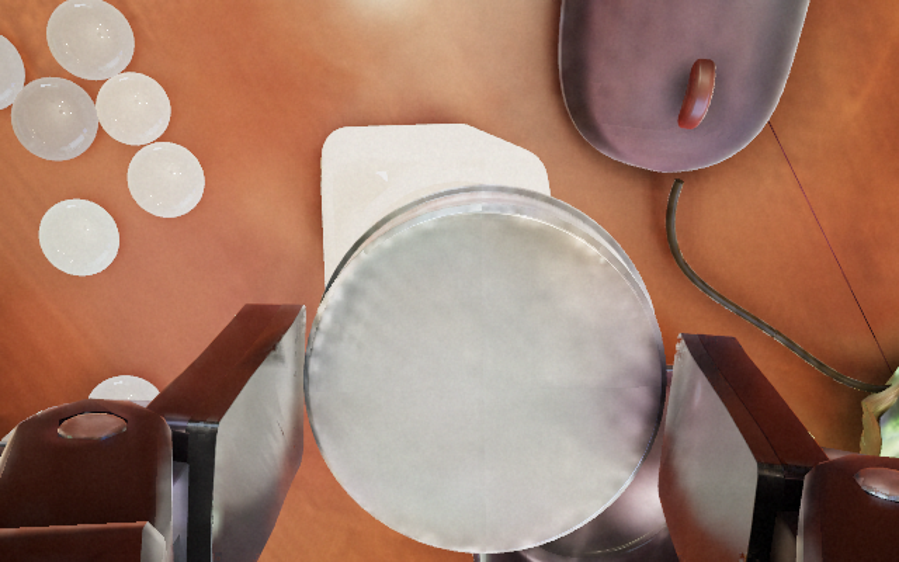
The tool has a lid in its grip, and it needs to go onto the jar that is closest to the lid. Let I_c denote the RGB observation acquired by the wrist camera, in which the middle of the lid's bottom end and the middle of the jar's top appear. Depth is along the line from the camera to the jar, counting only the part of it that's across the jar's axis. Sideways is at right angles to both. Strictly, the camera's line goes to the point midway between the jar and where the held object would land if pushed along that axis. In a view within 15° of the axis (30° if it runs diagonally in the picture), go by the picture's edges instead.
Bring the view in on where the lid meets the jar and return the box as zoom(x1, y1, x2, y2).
zoom(300, 22, 840, 562)
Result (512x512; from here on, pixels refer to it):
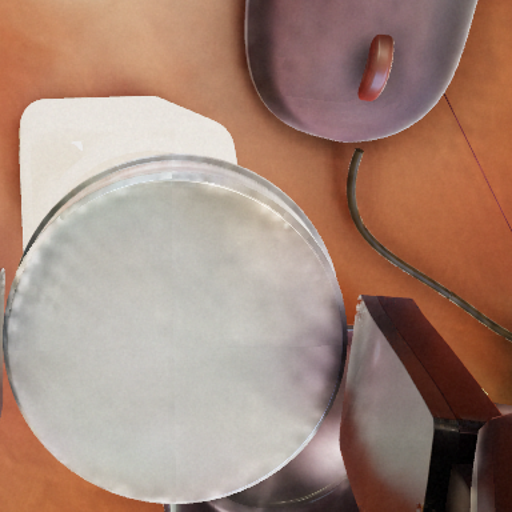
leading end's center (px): (174, 317)
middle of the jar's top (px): (148, 260)
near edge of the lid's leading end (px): (95, 171)
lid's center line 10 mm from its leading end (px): (174, 343)
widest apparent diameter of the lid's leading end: 326 px
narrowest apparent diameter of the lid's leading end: 314 px
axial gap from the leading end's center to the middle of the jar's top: 36.5 mm
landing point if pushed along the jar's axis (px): (137, 250)
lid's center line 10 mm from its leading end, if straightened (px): (188, 343)

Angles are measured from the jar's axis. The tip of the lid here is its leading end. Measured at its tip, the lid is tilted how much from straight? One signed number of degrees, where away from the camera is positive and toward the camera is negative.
+5°

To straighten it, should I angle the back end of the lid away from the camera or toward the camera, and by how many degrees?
Away from the camera, 5 degrees

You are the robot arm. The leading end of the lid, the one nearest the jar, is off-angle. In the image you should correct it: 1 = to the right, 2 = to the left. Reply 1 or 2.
2

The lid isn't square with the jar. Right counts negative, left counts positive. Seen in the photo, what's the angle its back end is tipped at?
9°

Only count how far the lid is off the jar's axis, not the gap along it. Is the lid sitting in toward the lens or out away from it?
in
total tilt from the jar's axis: 10°
